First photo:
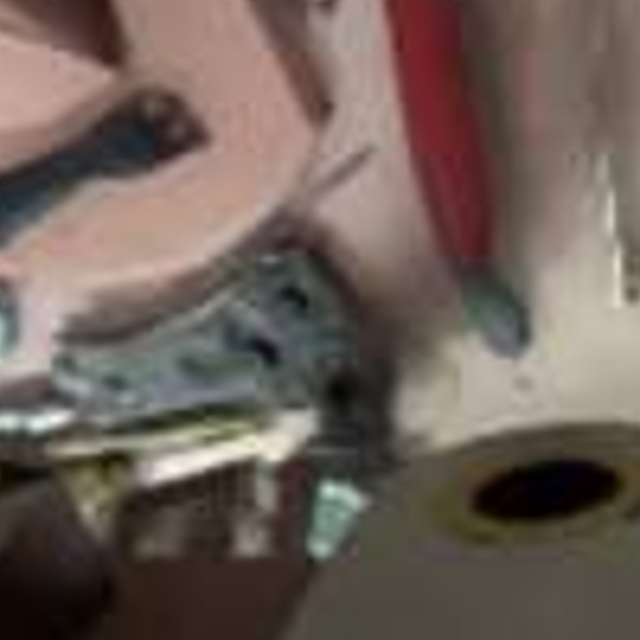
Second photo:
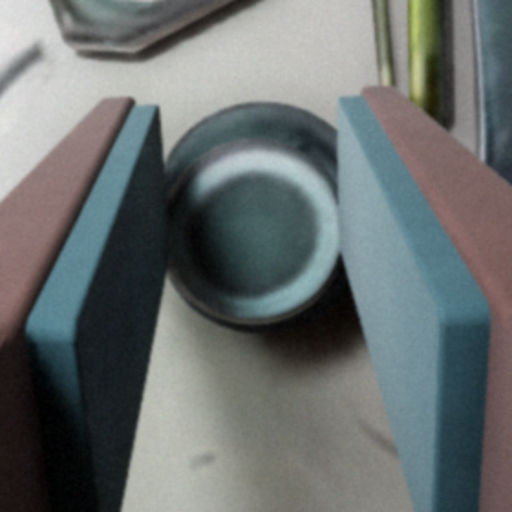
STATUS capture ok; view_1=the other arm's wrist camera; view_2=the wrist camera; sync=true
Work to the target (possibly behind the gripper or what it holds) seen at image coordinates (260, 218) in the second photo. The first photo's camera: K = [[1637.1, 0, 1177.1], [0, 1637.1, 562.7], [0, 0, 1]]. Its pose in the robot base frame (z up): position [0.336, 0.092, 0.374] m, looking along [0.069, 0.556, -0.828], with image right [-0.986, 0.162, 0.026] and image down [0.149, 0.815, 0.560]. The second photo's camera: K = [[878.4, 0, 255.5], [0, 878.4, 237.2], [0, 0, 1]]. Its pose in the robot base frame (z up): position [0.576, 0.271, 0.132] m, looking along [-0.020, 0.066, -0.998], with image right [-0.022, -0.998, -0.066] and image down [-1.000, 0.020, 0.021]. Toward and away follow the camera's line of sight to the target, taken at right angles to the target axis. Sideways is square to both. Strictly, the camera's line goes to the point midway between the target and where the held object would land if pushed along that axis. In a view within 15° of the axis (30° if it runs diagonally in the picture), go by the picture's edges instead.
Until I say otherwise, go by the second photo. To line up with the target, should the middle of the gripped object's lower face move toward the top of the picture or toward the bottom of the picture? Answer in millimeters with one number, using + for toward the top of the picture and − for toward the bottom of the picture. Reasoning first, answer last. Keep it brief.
Leading end at [254, 230], target at [260, 218]
Gap along the axis ≈ 10.1 mm
Pushed straight on, it lands at [259, 229]
Its miss has a component of 11.4 px toward the bottom of the picture
Scale that way ≈ 7.06 px/mm
Offset = 11.4 / 7.06 = 1.6 mm
So: 1.6
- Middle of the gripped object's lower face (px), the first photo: [335, 516]
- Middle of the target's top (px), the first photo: [344, 495]
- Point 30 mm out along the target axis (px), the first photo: [296, 560]
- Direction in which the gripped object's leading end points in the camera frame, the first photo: [-0.13, -0.48, 0.87]
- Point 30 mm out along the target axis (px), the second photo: [243, 218]
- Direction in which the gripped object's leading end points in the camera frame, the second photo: [-0.01, -0.14, 0.99]
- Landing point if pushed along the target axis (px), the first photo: [351, 495]
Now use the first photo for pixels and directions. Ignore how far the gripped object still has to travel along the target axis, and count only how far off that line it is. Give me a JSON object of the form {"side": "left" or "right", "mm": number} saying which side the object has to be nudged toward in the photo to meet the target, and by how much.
{"side": "left", "mm": 1.2}
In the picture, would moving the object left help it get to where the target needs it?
Yes
